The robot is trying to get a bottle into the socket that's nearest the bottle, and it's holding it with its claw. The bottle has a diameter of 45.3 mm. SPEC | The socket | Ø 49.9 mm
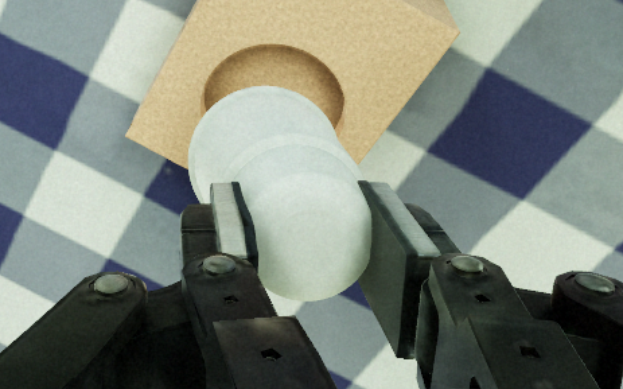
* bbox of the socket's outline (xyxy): [200, 43, 345, 172]
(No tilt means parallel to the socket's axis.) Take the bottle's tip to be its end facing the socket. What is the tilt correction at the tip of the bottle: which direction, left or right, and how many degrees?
Right, 10°
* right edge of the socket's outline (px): [344, 119]
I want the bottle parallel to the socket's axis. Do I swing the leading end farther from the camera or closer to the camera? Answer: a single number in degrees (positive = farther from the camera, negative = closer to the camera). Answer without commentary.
-17
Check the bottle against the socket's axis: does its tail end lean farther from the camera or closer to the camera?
closer
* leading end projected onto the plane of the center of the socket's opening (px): [269, 105]
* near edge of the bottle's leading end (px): [267, 85]
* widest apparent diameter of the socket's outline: 145 px
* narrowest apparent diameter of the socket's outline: 128 px
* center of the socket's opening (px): [271, 111]
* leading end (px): [262, 159]
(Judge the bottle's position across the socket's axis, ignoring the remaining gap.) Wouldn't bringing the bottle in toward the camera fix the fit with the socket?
No
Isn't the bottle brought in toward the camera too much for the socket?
Yes
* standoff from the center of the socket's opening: 37 mm
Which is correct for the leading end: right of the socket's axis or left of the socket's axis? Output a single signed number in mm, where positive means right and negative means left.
-1
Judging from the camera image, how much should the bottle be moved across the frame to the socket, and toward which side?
1 mm toward the right
